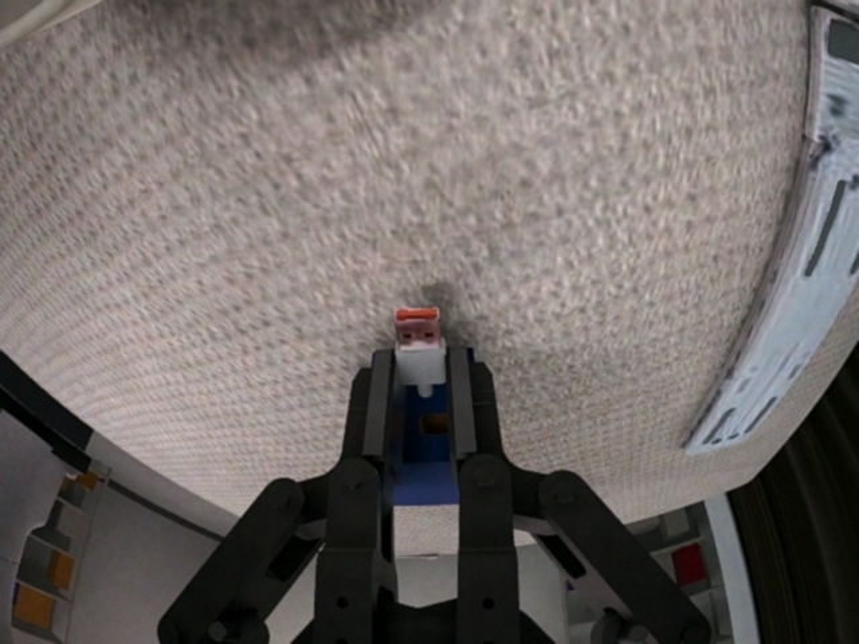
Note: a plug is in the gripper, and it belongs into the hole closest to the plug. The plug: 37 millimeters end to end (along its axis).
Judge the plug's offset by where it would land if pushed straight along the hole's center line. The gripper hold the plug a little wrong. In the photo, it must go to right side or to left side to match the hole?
Right side
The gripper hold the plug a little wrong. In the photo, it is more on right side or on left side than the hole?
Left side
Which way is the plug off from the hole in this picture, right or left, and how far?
Left, 5.5 mm
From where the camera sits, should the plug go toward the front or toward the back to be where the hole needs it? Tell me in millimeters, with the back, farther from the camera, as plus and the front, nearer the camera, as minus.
-9.4 mm
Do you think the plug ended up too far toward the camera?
No
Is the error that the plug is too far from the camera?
Yes
